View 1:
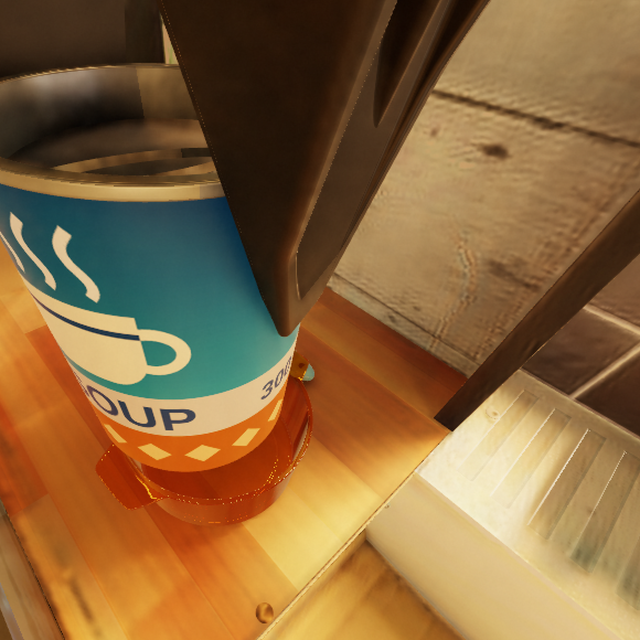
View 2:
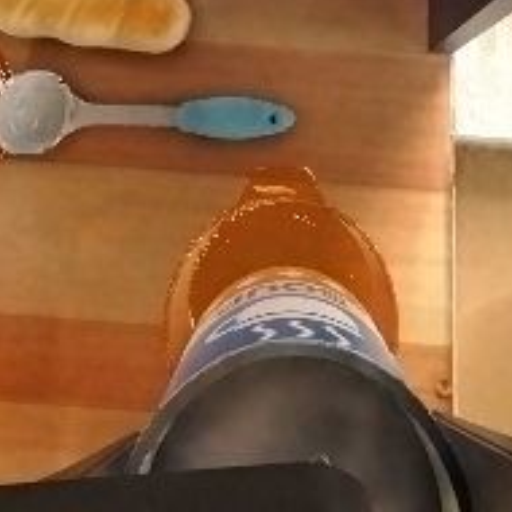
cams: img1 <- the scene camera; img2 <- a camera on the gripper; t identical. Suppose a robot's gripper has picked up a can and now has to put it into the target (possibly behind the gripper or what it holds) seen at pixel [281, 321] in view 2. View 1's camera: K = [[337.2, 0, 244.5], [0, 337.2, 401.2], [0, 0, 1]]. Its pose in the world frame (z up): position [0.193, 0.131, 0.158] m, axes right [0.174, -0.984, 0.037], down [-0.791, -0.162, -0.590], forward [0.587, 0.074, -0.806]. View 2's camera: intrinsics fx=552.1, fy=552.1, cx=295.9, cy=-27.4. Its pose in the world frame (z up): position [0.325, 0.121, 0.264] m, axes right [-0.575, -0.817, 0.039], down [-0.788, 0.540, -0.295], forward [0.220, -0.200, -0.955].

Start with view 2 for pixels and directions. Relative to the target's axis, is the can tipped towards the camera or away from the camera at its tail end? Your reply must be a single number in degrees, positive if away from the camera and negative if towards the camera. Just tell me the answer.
-1
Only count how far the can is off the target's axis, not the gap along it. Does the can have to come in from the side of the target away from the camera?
Yes
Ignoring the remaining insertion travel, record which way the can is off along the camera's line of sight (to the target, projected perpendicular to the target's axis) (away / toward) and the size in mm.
Away, 10.6 mm
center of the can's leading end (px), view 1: (192, 388)
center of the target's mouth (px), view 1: (215, 407)
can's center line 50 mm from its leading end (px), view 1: (176, 259)
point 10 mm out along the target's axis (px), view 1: (214, 393)
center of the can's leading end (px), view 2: (285, 382)
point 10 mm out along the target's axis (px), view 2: (282, 330)
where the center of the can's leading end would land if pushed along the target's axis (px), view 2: (284, 355)
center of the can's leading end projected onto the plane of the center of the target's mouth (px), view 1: (197, 423)
